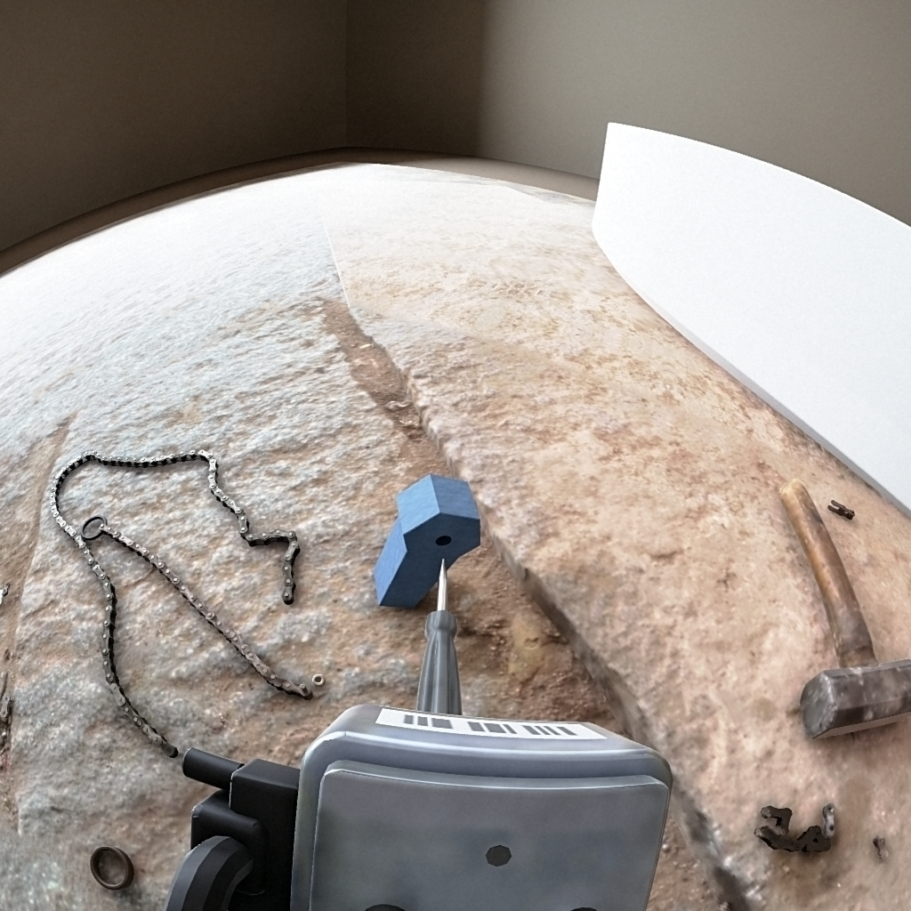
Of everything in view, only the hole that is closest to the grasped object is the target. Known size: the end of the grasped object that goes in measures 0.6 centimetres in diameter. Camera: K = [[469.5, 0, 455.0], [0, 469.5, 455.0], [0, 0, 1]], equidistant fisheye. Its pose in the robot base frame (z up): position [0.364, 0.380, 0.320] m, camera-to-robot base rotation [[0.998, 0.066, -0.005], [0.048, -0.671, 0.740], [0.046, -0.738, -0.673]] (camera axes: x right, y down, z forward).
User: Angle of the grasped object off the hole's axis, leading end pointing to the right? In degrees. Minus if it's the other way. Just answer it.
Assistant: 9

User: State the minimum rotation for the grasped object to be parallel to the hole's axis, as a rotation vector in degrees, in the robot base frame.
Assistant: [17, 5, 13]

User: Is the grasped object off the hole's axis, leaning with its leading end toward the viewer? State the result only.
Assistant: no

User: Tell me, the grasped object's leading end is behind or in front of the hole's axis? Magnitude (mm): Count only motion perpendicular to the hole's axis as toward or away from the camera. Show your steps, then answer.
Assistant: Leading end at [443, 560], hole at [443, 540]
Gap along the axis ≈ 13.6 mm
Pushed straight in, it lands at [439, 542]
Its miss has a component of 1.0 px away from the viewer
Scale that way ≈ 0.92 px/mm
Offset = 1.0 / 0.92 = 1.1 mm
Answer: behind, 1.1 mm

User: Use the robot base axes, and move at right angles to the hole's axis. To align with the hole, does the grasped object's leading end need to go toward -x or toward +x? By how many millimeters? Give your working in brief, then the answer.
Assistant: Move to the right ≈ 2.9 mm, along [0.95, 0.26, 0.17]
Move away from the viewer ≈ -1.1 mm, along [0.16, 0.05, -0.99]
x: 2.9 × 0.95 + -1.1 × 0.16 = 2.6 mm
Answer: +x, 2.6 mm

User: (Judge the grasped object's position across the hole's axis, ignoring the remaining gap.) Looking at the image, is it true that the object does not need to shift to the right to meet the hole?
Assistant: No

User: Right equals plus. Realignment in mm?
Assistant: 2.9 mm
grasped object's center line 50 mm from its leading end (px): [441, 617]
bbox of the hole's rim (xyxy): [435, 535, 451, 545]
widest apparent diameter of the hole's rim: 16 px
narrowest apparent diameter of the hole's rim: 9 px
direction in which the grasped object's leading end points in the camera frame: [0.00, -0.42, 0.91]
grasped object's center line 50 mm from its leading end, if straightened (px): [461, 631]
